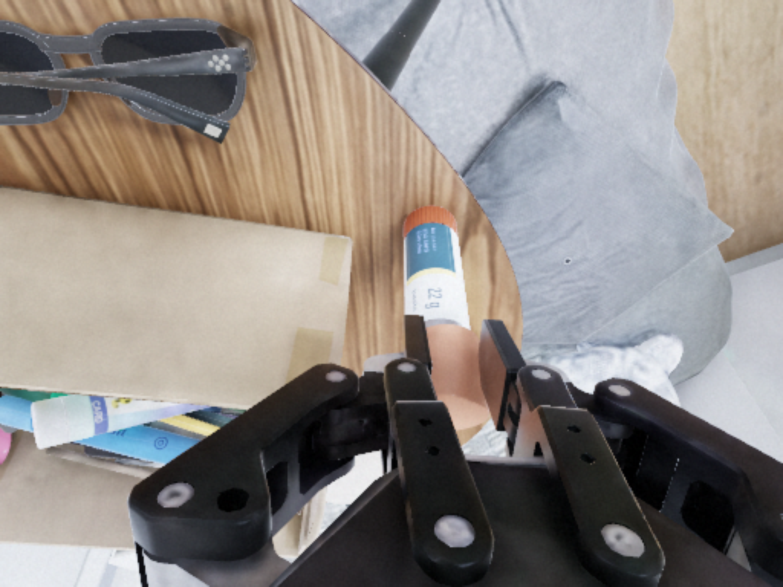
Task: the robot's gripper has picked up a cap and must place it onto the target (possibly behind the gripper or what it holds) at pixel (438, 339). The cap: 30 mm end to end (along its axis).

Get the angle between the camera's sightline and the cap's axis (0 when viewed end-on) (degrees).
54°
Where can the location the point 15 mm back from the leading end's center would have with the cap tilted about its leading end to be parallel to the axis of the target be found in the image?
[446, 379]
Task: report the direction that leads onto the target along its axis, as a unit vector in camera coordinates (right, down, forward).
[0.01, -0.73, 0.68]
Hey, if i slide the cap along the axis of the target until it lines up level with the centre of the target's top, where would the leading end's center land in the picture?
[442, 329]
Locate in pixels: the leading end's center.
[444, 346]
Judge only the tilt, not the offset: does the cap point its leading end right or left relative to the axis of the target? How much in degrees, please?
right, 1°
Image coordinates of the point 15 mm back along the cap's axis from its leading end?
[446, 379]
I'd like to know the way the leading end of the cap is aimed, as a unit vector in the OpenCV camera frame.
[0.02, -0.74, 0.68]
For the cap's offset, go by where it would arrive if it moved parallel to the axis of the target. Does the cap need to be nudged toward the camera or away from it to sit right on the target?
Away from it
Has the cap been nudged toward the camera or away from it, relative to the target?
Toward it
